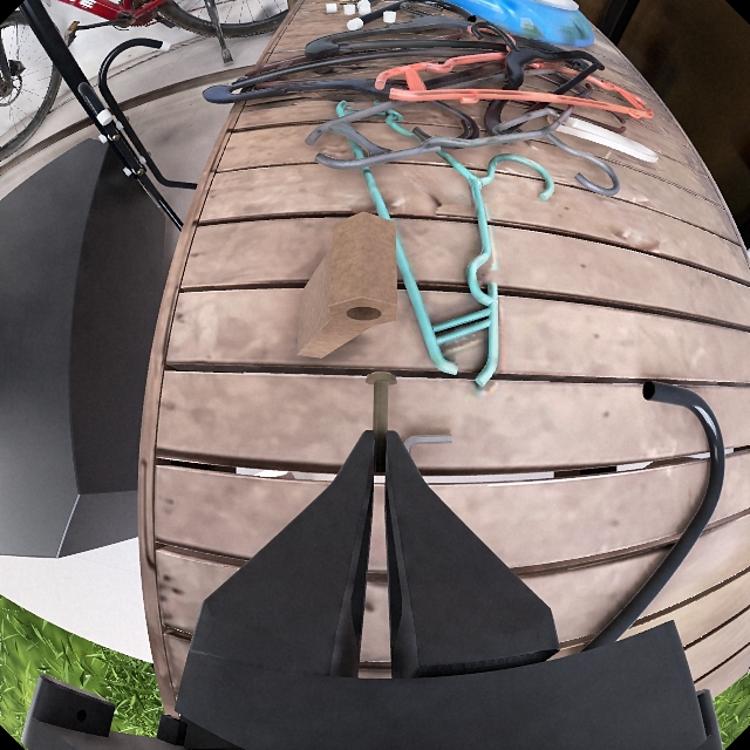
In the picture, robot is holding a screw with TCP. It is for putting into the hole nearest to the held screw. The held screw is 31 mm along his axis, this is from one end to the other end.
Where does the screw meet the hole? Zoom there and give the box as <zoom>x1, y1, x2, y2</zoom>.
<zoom>230, 230, 510, 510</zoom>
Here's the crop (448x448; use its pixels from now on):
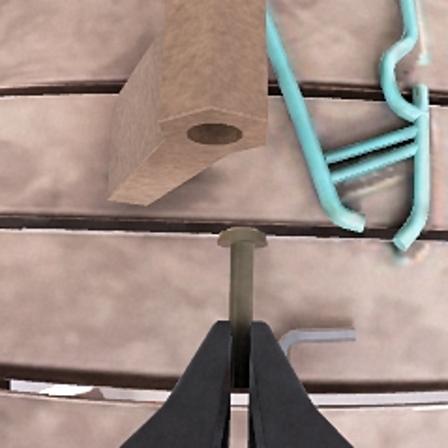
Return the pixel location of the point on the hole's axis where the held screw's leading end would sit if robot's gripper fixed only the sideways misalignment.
(212, 232)
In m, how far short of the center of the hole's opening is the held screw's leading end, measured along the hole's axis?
0.0216 m
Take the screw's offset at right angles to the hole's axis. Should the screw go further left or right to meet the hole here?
left
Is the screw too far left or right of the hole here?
right
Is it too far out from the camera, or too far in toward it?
Too far in toward the camera, 3.2 mm.
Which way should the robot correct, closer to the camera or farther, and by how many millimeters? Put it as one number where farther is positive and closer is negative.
+3.2 mm
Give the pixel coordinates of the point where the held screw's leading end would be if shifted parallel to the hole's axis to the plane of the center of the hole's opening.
(243, 129)
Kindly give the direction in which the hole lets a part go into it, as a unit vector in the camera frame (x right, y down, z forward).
[0.01, -0.97, 0.23]
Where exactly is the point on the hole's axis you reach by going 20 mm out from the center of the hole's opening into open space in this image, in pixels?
(212, 225)
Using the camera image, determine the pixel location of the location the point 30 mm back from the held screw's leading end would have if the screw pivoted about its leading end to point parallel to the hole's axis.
(241, 382)
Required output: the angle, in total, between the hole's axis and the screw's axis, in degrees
1°
